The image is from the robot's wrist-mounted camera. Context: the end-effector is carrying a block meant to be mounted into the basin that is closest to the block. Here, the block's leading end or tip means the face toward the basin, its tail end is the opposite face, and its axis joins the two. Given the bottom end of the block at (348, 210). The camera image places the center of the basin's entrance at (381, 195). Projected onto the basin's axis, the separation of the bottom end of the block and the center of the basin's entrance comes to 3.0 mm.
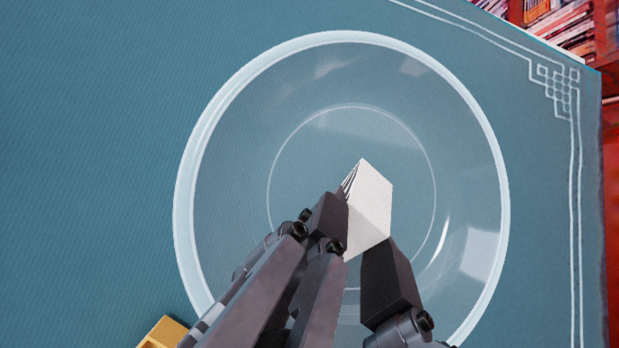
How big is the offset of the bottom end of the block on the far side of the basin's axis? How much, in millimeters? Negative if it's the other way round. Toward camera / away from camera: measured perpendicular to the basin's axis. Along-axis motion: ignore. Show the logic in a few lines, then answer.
Leading end at (348, 210), basin at (381, 195)
Gap along the axis ≈ 3.0 mm
Pushed straight in, it lands at (347, 209)
Its miss has a component of 31.7 px closer to the camera
Scale that way ≈ 1.46 px/mm
Offset = 31.7 / 1.46 = 21.7 mm
=> -21.7
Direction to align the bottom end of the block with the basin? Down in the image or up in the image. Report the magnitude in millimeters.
13.2 mm up
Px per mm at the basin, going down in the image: 1.5
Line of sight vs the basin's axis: 27 degrees
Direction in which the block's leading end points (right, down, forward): [-0.30, 0.10, 0.95]
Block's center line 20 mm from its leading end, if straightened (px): (360, 214)
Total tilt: 1 degree
